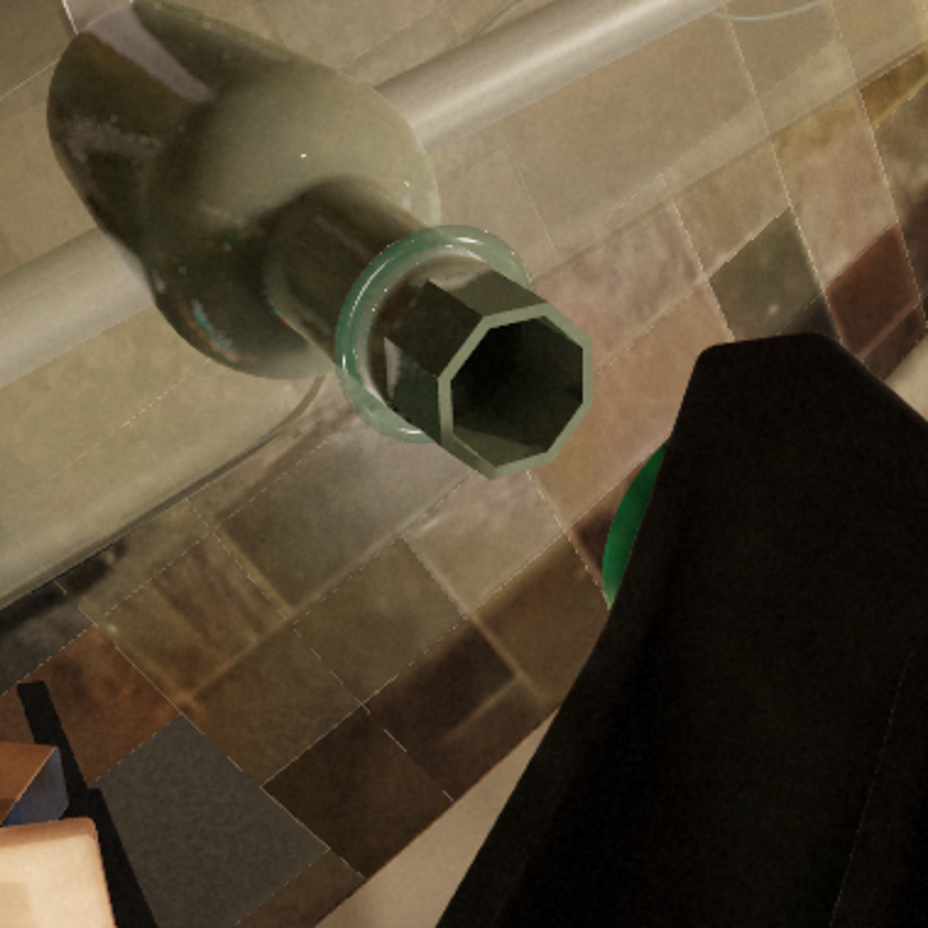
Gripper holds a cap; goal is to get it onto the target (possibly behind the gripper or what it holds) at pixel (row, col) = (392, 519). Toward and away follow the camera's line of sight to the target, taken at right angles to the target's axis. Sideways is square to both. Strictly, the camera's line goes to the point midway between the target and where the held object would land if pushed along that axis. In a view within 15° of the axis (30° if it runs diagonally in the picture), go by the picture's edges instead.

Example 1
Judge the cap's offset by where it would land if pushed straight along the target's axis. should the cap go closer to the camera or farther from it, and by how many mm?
closer to the camera, 6 mm

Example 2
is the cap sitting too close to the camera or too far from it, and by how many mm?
too far from the camera, 6 mm

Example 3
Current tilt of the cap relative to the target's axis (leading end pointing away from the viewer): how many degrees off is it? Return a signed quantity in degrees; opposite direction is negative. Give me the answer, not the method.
-1

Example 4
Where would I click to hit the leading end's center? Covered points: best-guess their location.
(713, 525)

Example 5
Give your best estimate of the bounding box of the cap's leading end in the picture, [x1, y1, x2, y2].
[600, 398, 811, 643]

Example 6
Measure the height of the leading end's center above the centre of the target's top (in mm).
26

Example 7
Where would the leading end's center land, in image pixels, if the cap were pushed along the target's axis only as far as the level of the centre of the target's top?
(555, 420)
